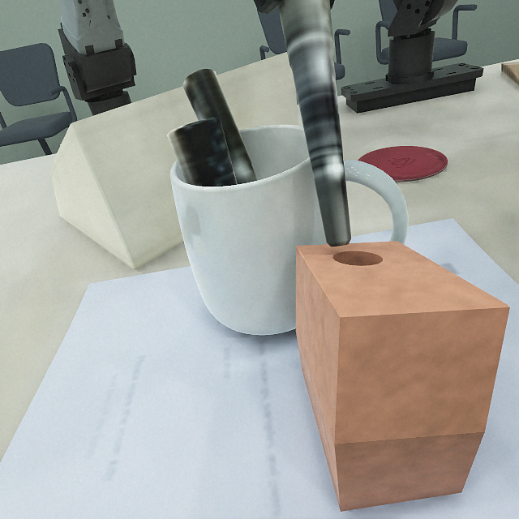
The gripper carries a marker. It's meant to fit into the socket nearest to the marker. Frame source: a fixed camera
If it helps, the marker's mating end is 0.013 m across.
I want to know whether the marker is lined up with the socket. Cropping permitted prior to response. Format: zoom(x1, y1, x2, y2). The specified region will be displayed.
zoom(260, 110, 430, 280)
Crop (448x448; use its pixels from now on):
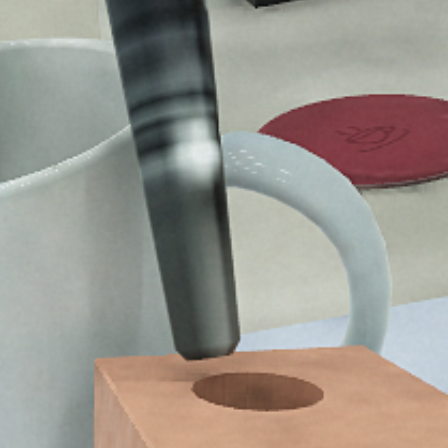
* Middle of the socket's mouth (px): (256, 390)
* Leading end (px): (209, 357)
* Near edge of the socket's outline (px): (257, 411)
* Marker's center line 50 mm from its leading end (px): (160, 26)
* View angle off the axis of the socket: 72.6°
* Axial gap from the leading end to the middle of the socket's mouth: 3.9 mm
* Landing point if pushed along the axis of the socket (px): (208, 382)
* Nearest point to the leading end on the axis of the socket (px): (258, 365)

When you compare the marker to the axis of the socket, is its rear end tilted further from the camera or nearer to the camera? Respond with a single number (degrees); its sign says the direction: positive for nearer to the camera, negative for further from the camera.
-12.7

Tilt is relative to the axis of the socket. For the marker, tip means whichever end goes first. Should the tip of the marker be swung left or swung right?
It should be swung left.

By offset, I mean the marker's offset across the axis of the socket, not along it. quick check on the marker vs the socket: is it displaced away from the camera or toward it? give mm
away from the camera, 3.2 mm

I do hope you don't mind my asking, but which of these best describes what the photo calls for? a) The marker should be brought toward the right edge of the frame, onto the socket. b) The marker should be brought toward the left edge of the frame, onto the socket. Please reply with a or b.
a

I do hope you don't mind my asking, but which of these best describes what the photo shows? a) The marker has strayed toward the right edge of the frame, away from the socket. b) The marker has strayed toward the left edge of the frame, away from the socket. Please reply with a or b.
b
